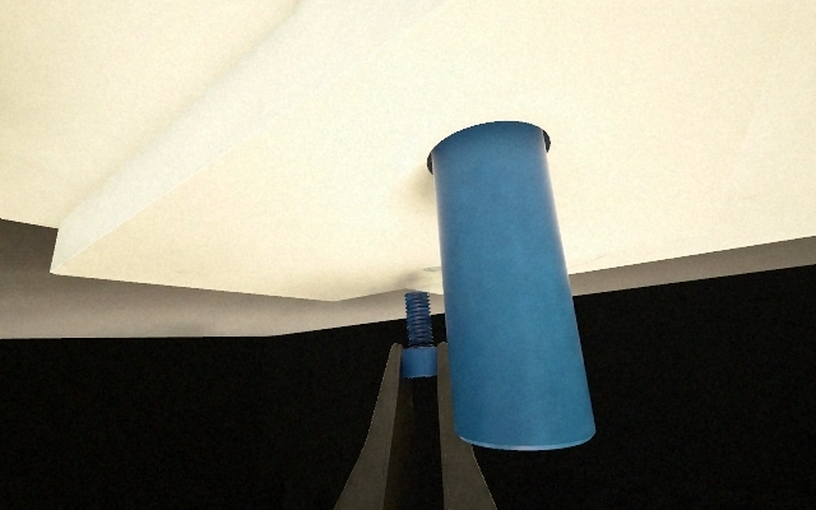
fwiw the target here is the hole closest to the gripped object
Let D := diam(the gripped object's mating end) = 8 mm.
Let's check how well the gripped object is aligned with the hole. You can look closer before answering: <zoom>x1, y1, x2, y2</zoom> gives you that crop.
<zoom>340, 240, 510, 410</zoom>
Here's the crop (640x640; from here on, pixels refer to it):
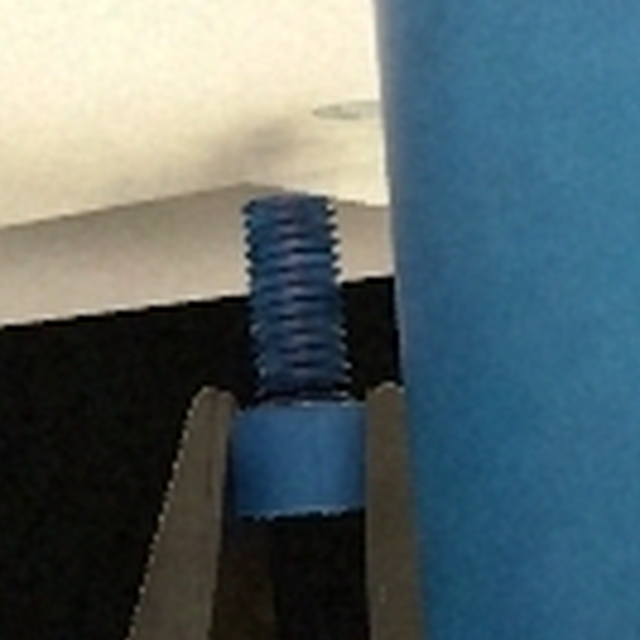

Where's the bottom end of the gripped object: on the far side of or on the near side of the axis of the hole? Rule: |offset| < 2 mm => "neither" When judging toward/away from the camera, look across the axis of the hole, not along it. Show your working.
Leading end at (288, 205), hole at (362, 112)
Gap along the axis ≈ 8.9 mm
Pushed straight in, it lands at (282, 105)
Its miss has a component of 12.2 px to the near side
Scale that way ≈ 2.42 px/mm
Offset = 12.2 / 2.42 = 5.0 mm
=> near side

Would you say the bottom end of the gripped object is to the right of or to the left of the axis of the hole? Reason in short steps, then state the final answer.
Leading end at (288, 205), hole at (362, 112)
Gap along the axis ≈ 8.9 mm
Pushed straight in, it lands at (282, 105)
Its miss has a component of 79.1 px left
Scale that way ≈ 11.23 px/mm
Offset = 79.1 / 11.23 = 7.0 mm
=> left
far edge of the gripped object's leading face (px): (291, 215)
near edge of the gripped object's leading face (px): (286, 195)
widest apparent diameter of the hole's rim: 102 px
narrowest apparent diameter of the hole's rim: 21 px
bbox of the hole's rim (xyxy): [311, 100, 412, 123]
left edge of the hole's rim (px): (311, 115)
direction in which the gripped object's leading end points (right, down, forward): [-0.07, -0.94, 0.32]
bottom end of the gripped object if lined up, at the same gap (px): (369, 208)
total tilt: 4°
